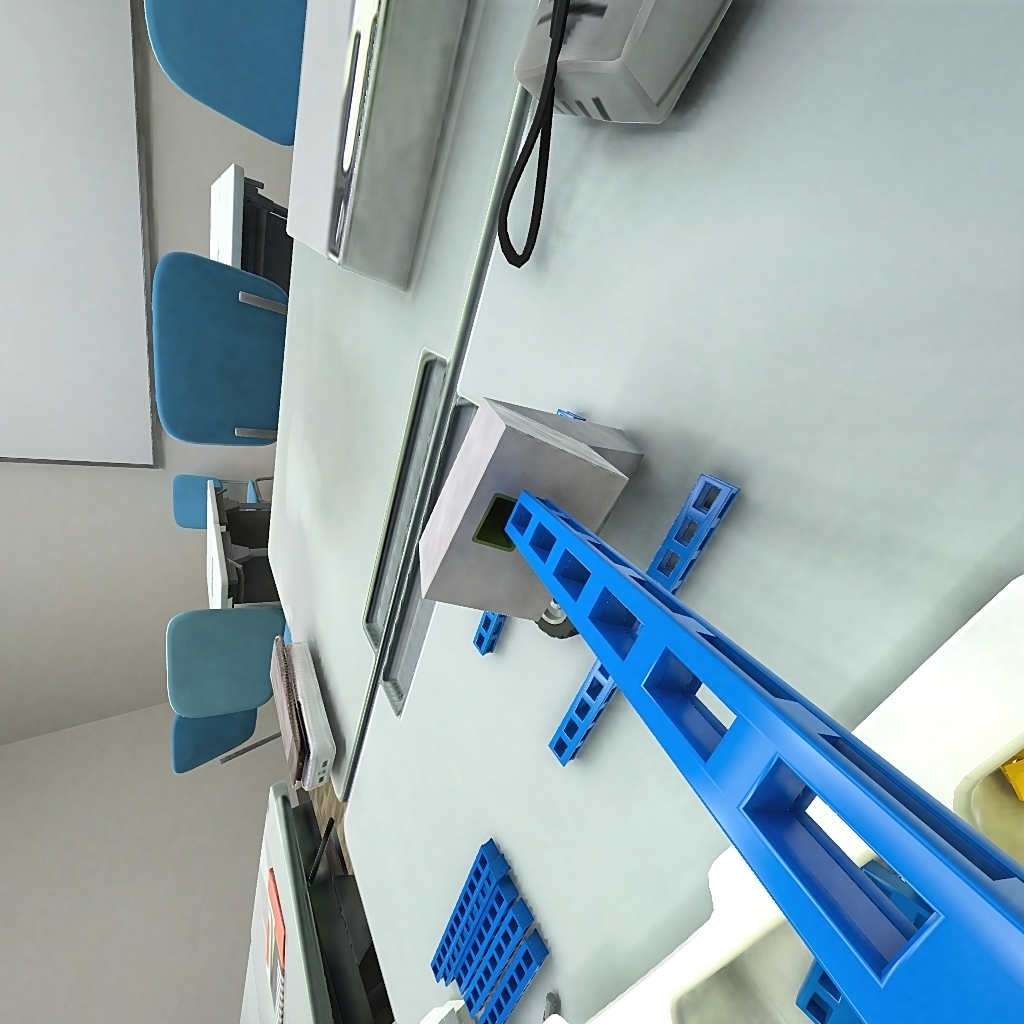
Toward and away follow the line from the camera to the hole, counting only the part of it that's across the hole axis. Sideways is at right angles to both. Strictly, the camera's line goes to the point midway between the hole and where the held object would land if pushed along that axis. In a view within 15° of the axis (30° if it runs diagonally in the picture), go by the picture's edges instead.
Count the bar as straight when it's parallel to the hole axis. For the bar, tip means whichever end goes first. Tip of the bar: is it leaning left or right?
Left.
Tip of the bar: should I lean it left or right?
Right.
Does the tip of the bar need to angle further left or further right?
Further right
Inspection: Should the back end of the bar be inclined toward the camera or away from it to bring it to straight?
The back end should be inclined 8° away from the camera.
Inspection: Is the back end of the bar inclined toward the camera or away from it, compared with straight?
The back end is inclined 8° toward the camera.
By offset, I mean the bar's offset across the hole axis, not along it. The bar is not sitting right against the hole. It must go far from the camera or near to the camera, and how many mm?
Far from the camera, by 2.4 mm.
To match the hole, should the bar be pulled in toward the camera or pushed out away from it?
Pushed out
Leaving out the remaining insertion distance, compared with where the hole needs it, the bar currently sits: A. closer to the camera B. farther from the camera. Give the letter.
A
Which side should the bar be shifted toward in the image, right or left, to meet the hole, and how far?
Left, 5.6 mm
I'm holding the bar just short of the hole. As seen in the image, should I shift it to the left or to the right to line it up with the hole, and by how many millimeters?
To the left, 5.6 mm
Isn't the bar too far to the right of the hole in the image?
Yes
